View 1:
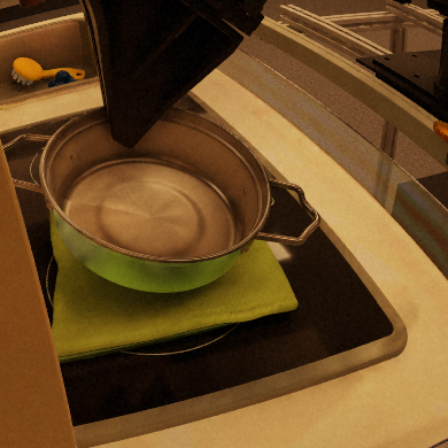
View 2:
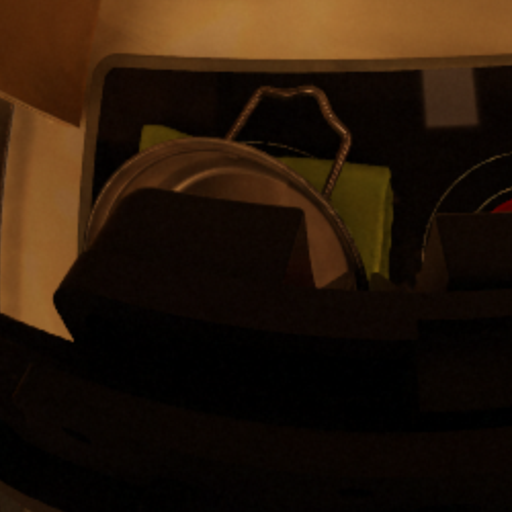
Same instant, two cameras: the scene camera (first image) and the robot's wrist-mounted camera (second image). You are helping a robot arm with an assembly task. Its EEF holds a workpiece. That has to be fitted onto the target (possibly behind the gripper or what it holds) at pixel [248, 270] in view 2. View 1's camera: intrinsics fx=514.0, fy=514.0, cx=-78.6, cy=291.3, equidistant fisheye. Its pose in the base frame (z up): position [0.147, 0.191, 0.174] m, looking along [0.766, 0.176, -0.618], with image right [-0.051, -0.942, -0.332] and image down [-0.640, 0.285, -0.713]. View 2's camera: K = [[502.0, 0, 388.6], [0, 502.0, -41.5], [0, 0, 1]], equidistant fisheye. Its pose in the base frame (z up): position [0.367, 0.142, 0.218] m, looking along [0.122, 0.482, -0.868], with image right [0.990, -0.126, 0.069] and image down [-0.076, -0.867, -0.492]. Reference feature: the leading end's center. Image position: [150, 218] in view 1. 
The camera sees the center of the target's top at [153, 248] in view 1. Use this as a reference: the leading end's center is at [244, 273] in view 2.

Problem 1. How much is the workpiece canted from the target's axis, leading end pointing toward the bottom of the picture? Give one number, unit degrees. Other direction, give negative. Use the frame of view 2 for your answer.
-8
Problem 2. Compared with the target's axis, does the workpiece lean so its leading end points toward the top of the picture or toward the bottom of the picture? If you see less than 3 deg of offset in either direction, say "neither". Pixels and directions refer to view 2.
up
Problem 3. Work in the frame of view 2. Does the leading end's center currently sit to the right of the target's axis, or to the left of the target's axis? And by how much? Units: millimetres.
1.5 mm right
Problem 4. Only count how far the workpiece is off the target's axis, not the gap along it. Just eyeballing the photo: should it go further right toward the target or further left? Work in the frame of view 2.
It should go further left.
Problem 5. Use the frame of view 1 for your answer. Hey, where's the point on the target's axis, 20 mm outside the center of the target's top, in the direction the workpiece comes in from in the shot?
[151, 213]
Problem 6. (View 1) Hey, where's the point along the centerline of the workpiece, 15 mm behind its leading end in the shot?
[154, 194]
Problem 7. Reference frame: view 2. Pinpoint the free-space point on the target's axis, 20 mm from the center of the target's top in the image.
[237, 275]
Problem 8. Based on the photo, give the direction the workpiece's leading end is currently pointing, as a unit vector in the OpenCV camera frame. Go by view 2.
[0.12, 0.37, 0.92]
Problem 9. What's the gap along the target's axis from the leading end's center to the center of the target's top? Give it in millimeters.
15.9 mm
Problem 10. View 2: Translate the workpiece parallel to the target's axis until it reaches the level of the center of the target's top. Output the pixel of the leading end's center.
[252, 269]
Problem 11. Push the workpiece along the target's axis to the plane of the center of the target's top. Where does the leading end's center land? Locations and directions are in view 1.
[152, 246]
